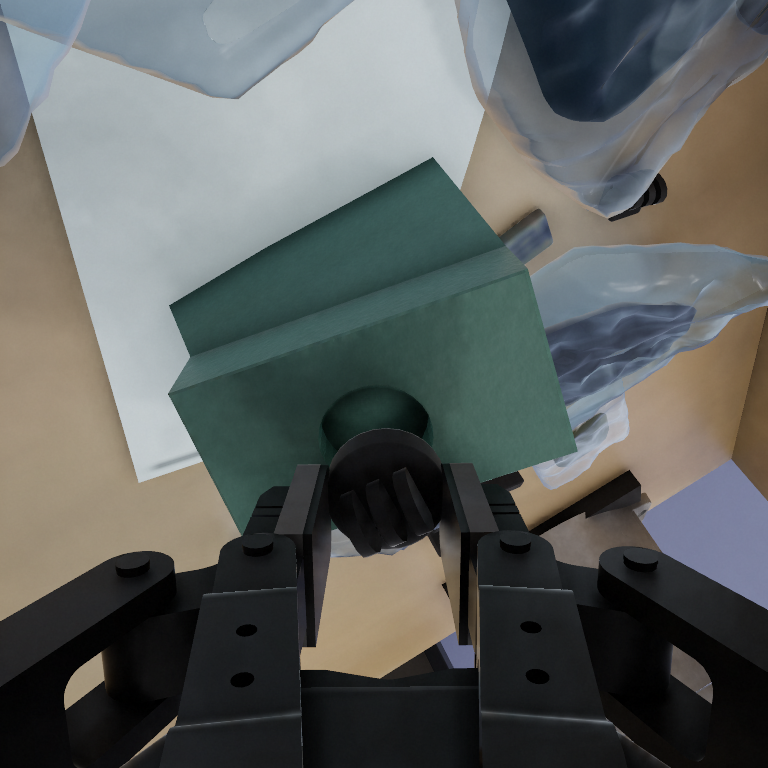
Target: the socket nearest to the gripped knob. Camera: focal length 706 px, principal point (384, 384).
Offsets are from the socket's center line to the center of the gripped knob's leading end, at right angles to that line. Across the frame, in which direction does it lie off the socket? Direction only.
right
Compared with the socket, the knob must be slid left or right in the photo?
Left
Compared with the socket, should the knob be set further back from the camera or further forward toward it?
Further forward
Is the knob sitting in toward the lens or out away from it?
out
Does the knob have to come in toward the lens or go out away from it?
in
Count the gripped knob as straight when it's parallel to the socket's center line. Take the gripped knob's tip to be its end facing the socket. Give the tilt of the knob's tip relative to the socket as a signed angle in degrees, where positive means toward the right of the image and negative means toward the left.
+2°
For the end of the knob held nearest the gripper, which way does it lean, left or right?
left
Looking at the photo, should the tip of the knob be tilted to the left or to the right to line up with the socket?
To the left.
